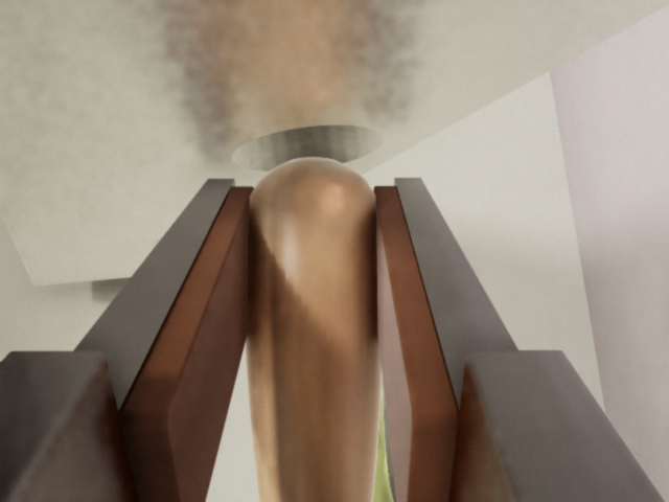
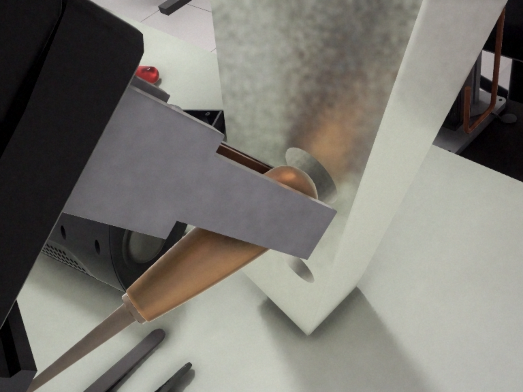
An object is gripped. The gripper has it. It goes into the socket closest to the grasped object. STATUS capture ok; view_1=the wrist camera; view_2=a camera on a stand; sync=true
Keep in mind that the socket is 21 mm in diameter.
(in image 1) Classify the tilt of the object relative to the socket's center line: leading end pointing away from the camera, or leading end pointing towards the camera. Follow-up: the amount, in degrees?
1° towards
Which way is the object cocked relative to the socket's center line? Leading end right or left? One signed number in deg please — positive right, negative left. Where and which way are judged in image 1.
7
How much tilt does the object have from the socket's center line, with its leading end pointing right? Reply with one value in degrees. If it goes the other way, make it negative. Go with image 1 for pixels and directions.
7
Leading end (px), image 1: [313, 159]
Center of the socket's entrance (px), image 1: [308, 151]
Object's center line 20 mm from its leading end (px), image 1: [313, 303]
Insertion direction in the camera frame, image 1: [-0.13, -0.99, 0.10]
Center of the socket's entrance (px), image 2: [310, 176]
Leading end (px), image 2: [309, 179]
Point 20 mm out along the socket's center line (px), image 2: [262, 218]
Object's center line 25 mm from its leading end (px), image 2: [242, 229]
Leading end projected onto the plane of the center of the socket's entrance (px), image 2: [312, 177]
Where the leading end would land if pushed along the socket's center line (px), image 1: [312, 151]
